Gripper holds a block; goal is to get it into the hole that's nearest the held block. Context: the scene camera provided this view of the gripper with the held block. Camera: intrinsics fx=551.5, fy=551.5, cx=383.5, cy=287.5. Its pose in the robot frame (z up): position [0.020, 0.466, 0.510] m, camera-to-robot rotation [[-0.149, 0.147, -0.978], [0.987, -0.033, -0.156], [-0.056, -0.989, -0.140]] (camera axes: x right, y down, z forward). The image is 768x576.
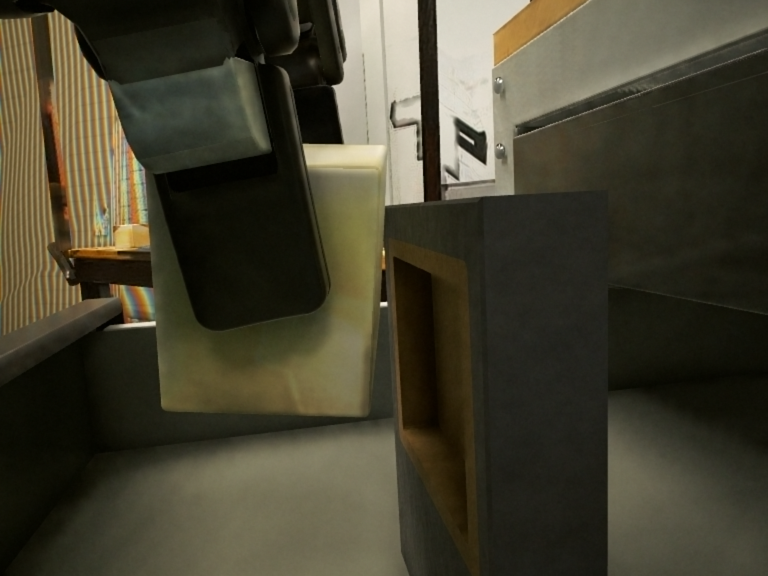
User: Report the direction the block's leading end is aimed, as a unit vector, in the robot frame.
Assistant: [-0.13, 0.99, -0.11]
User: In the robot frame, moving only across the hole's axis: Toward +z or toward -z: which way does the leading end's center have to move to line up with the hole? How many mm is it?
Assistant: 26.2 mm -z
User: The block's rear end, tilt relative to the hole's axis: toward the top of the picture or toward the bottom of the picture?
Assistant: up
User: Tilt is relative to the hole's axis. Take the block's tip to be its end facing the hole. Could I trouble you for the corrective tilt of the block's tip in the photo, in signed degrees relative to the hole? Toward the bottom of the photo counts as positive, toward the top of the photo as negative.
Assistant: -8°
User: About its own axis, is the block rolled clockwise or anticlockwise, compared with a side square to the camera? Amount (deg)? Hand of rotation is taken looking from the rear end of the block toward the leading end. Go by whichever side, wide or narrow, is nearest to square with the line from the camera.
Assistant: 14° clockwise
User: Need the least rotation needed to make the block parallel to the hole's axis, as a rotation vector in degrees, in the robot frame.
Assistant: [6, 2, 11]
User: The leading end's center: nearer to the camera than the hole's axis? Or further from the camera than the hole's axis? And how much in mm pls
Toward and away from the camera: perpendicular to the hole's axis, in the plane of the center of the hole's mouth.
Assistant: 6.0 mm nearer
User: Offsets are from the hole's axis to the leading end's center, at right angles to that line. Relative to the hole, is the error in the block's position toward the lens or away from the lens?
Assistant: Toward the lens
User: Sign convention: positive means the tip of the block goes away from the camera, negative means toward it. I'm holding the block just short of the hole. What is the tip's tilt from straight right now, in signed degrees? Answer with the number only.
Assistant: -10
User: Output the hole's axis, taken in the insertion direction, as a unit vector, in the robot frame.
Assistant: [-0.33, 0.95, 0.00]
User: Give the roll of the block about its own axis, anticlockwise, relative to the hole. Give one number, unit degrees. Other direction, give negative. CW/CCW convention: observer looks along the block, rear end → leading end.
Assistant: -10
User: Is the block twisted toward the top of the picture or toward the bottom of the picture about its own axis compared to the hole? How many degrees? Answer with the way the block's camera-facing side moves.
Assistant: 10° down
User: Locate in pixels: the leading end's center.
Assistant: [380, 260]
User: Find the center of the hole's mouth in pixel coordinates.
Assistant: [423, 373]
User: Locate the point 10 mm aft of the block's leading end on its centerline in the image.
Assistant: [334, 258]
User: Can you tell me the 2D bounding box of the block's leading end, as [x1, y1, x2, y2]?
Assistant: [369, 145, 387, 420]
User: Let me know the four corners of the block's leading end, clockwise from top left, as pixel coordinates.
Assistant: [387, 145], [379, 317], [369, 420], [381, 161]
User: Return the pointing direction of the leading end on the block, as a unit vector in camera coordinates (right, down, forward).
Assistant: [1.00, 0.05, -0.01]
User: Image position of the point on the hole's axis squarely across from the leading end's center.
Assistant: [386, 377]
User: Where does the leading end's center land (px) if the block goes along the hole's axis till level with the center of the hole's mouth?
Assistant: [418, 257]
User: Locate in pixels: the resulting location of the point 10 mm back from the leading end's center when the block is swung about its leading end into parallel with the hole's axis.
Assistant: [334, 263]
